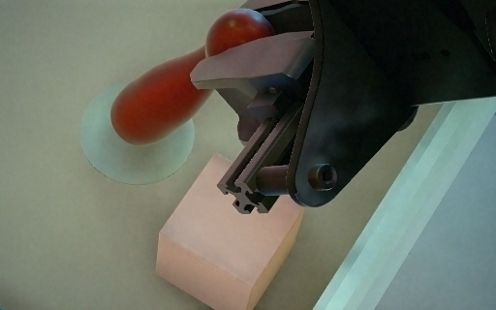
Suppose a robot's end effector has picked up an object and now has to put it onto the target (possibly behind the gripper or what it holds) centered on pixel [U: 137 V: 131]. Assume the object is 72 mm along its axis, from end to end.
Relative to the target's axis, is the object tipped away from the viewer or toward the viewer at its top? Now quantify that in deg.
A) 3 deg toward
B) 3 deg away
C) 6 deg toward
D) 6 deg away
C
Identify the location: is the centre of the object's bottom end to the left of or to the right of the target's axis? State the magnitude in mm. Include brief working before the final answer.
Lower end at (135, 119), target at (137, 131)
Gap along the axis ≈ 8.0 mm
Pushed straight on, it lands at (135, 131)
Its miss has a component of 1.9 px to the left
Scale that way ≈ 3.39 px/mm
Offset = 1.9 / 3.39 = 0.6 mm
So: 0.6 mm left
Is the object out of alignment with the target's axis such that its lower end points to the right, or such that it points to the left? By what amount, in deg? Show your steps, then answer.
Lower end at (135, 119)
50 mm back along its center line: (217, 60)
If it were straight, that would be at (140, 30)
The difference has a component of 79.1 px to the right
At about 3.84 px/mm, that's 79.1 / 3.84 = 20.6 mm
Its top leans asin(20.6 / 50) = 24° that way, so its lower end points to the left
So: 24 deg left
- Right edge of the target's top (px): (194, 134)
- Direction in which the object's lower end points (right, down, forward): [-0.49, 0.29, 0.82]
